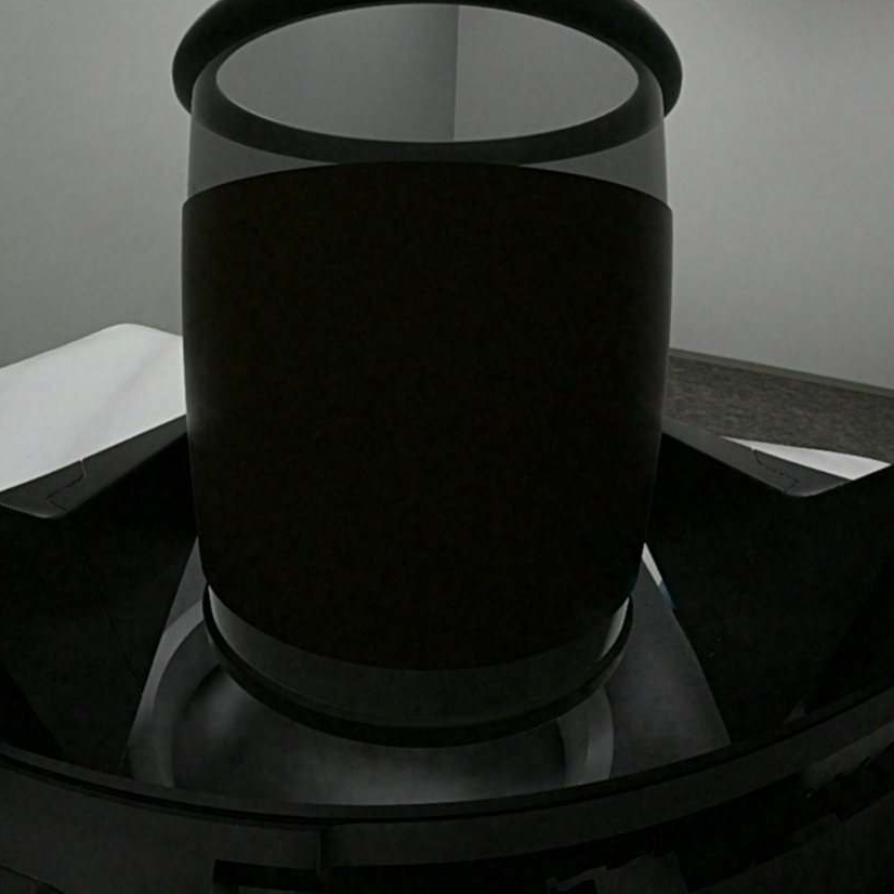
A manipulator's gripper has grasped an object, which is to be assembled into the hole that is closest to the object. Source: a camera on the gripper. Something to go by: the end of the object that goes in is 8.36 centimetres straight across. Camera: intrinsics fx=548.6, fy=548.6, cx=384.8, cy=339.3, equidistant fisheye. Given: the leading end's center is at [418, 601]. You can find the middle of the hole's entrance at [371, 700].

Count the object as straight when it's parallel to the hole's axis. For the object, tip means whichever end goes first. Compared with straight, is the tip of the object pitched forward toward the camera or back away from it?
The tip is pitched forward toward the camera.
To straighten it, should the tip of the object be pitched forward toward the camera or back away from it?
The tip should be pitched back away from the camera.
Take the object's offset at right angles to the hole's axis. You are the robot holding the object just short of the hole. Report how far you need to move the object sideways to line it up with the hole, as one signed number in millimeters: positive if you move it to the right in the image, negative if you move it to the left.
-8 mm
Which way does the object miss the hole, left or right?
right
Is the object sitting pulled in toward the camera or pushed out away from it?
Pushed out away from the camera, 15 mm.
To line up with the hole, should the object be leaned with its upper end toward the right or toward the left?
Its upper end should be leaned toward the right.
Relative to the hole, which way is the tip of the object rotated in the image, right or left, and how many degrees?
Right, 2 degrees
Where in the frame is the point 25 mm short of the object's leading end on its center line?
[422, 486]
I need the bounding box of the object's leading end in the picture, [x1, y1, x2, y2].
[205, 521, 627, 750]
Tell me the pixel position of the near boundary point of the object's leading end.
[412, 750]
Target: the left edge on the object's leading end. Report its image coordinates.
[217, 585]
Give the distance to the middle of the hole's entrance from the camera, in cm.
11.5 cm
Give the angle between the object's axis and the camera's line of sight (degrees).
59
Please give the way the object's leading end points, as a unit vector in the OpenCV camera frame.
[-0.01, 1.00, 0.07]
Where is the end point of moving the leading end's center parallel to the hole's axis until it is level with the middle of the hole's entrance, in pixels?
[413, 648]
